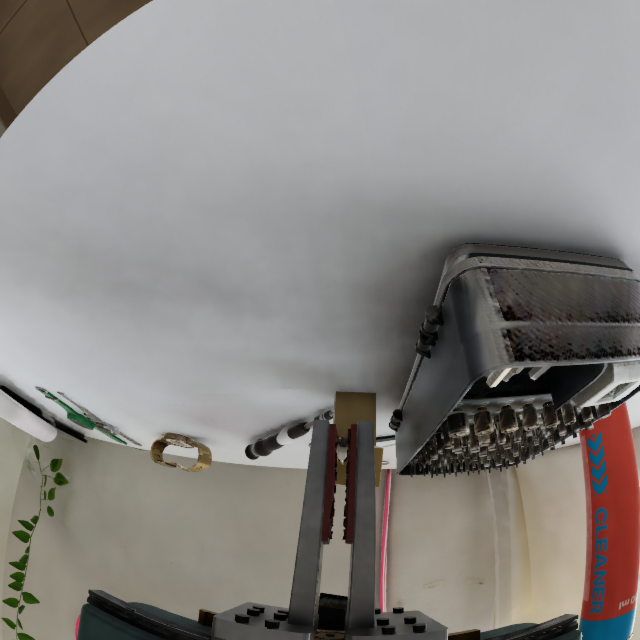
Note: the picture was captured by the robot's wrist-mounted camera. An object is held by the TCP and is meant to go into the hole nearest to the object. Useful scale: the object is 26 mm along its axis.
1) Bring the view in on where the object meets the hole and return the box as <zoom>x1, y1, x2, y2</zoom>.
<zoom>290, 400, 390, 500</zoom>
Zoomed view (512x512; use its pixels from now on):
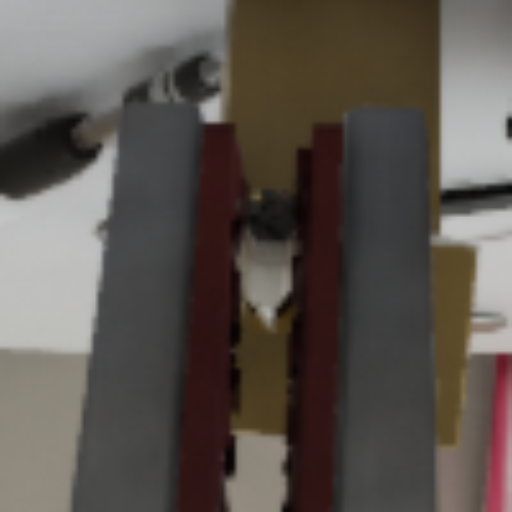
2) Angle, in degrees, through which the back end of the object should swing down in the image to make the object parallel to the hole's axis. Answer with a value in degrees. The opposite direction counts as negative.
+21
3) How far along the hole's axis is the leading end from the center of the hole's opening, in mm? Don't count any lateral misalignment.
Hard to tell from nearly end-on: roughly 10 to 26 mm. A look from the side would help.
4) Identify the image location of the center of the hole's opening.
[270, 305]
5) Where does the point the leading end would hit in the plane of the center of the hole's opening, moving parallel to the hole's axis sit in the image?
[262, 301]
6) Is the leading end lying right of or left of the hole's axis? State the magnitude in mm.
Left, 0.7 mm
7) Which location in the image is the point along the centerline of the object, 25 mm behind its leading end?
[271, 218]
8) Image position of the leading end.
[262, 313]
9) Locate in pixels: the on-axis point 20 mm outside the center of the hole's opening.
[270, 323]
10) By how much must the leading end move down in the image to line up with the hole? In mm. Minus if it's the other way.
+0.4
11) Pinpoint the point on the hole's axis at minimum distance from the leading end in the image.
[270, 318]
